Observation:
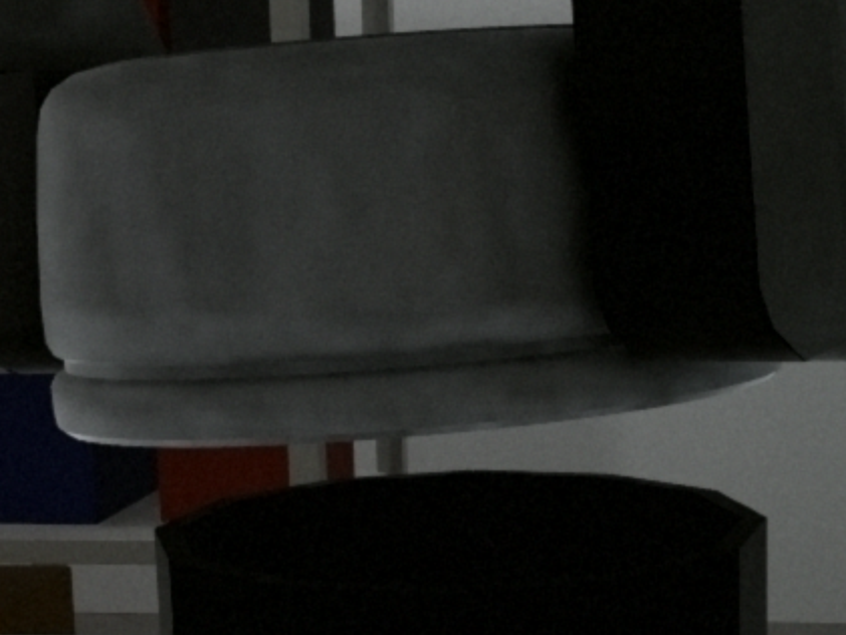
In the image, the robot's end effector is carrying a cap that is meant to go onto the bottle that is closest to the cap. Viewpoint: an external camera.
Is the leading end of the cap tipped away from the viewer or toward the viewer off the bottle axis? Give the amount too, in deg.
2.6° toward

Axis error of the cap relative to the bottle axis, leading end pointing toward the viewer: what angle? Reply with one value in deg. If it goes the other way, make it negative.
+2.6

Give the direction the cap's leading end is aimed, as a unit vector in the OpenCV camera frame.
[0.07, 0.98, 0.17]

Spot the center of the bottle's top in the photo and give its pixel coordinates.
[461, 521]

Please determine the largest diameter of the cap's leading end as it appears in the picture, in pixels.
729

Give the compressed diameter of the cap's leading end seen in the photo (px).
69

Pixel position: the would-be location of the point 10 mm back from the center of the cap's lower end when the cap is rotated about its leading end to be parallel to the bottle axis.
[420, 216]

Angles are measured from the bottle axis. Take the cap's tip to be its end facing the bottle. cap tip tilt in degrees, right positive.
3.6

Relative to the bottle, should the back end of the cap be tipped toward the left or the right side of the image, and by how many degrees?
Toward the right side, 3.6 degrees

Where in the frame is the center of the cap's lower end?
[426, 396]

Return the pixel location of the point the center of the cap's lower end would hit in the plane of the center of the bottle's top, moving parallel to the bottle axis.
[429, 521]
